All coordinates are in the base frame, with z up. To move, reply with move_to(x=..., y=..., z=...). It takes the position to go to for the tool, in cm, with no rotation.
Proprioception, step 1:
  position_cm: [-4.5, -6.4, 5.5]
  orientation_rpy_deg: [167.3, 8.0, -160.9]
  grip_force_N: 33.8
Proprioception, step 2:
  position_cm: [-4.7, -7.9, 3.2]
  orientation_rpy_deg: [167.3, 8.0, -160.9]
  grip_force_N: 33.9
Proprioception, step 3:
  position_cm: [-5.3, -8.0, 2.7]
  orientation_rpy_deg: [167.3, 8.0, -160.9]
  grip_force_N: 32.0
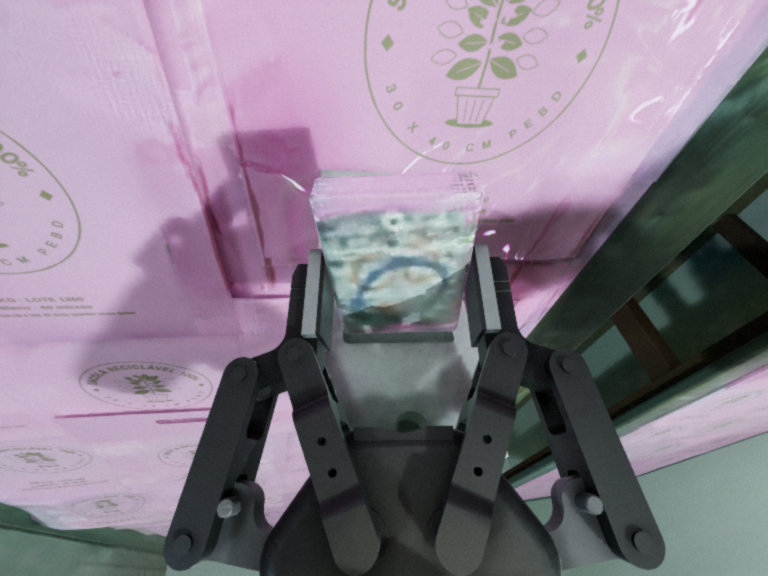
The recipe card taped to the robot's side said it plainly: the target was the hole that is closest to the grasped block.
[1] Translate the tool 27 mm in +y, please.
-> move_to(x=-5.3, y=-5.3, z=2.7)
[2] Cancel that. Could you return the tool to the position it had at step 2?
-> move_to(x=-4.7, y=-7.9, z=3.2)
